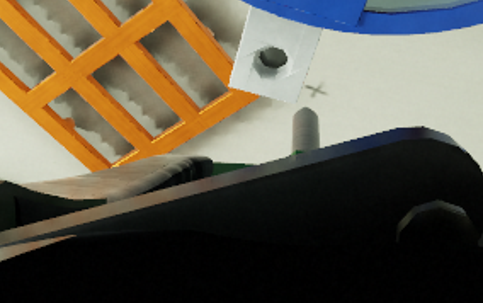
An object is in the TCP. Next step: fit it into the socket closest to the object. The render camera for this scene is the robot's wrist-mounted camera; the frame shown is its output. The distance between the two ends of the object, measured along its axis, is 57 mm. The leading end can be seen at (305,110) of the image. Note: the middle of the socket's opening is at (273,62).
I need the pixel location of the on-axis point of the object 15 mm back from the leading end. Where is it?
(305,142)

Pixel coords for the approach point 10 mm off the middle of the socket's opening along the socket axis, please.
(271,82)

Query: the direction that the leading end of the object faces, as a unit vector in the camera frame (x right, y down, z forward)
[0.00, -0.48, 0.88]

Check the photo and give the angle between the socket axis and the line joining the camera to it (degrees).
28°

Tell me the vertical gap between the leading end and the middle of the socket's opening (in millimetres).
13 mm

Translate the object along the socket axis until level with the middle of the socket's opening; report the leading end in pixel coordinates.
(305,82)

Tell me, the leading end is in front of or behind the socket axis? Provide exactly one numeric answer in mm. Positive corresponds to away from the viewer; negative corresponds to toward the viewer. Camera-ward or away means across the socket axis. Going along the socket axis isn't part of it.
5

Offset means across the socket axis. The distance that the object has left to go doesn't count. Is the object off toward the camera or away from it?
away

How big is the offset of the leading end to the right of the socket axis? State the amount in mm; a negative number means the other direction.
8

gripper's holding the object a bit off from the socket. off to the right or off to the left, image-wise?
to the right

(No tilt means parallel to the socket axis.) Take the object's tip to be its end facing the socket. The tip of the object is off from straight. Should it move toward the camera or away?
toward

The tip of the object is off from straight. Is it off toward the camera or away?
away
